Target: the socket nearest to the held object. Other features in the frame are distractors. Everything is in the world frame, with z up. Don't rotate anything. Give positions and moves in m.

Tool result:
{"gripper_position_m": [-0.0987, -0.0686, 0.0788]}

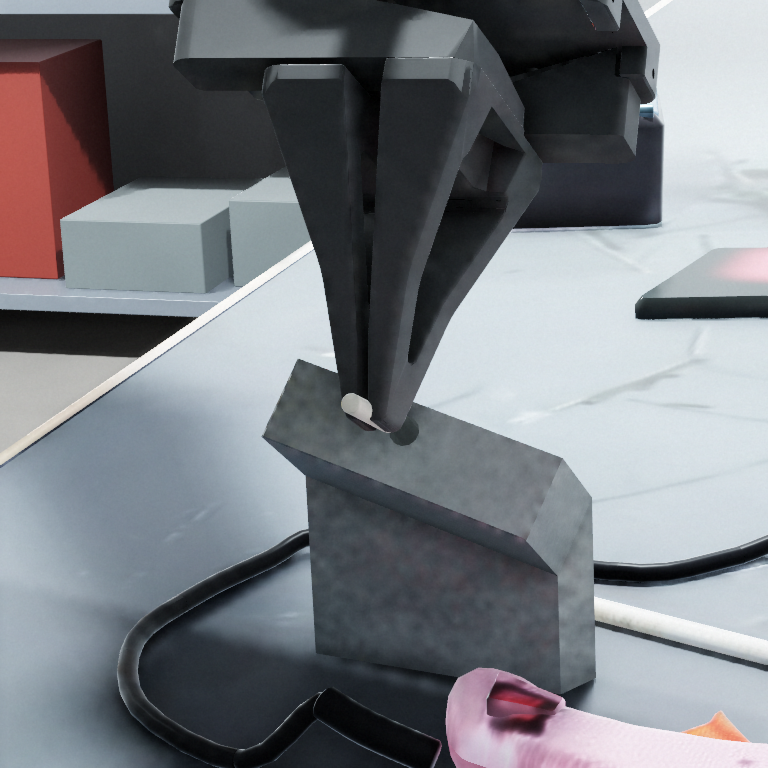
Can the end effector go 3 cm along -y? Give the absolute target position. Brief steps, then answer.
Now at [-0.0987, -0.0686, 0.0788]
Move by [0.0000, -0.0300, 0.0000]
x: -0.0987 + 0.0000 = -0.0987
y: -0.0686 - 0.0300 = -0.0986
z: 0.0788 + 0.0000 = 0.0788
Answer: [-0.0987, -0.0986, 0.0788]
